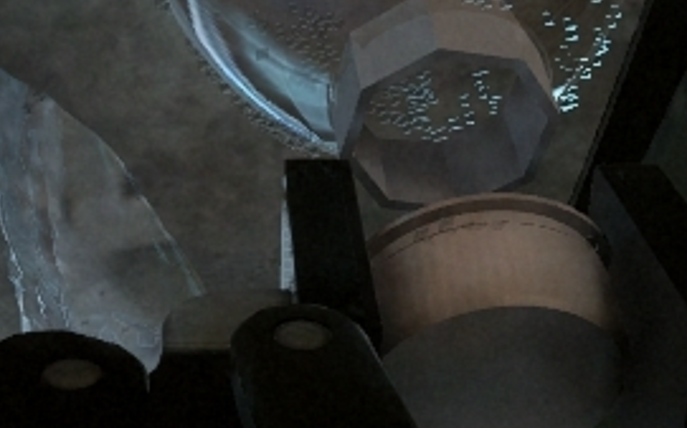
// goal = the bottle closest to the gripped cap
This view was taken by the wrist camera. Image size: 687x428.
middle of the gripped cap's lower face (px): (472, 291)
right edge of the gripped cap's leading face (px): (614, 257)
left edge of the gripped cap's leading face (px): (333, 325)
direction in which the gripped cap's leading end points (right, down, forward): [-0.08, -0.67, 0.73]
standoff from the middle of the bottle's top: 16.7 mm
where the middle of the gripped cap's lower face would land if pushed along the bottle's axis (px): (445, 188)
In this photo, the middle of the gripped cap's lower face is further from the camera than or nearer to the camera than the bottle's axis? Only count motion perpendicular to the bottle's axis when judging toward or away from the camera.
further
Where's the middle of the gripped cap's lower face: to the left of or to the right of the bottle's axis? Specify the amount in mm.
1.8 mm left
